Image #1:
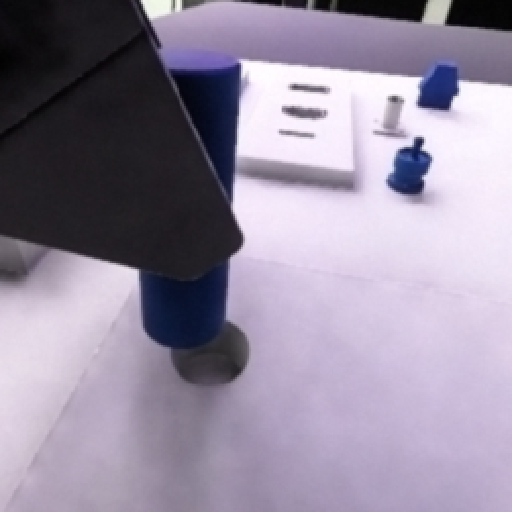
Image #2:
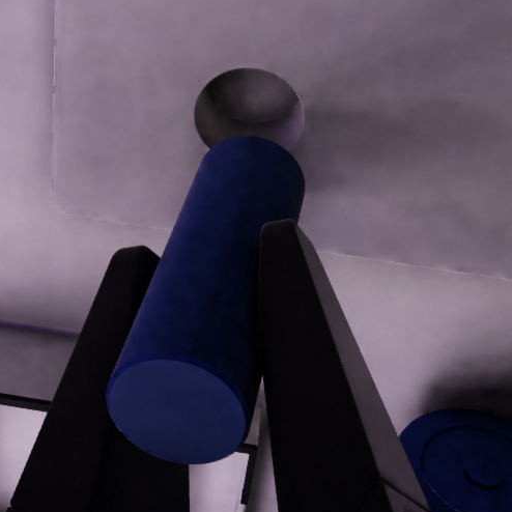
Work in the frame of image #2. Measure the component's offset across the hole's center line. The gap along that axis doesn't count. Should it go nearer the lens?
Yes
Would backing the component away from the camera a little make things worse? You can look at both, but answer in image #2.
Yes
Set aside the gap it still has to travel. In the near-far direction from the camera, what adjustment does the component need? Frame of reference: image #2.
Move it nearer the camera.
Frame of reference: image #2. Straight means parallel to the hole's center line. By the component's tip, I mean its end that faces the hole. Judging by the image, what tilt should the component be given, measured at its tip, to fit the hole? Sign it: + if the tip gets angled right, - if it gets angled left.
-6°
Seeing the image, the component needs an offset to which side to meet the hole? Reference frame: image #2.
The left
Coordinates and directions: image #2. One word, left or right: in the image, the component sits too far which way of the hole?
right
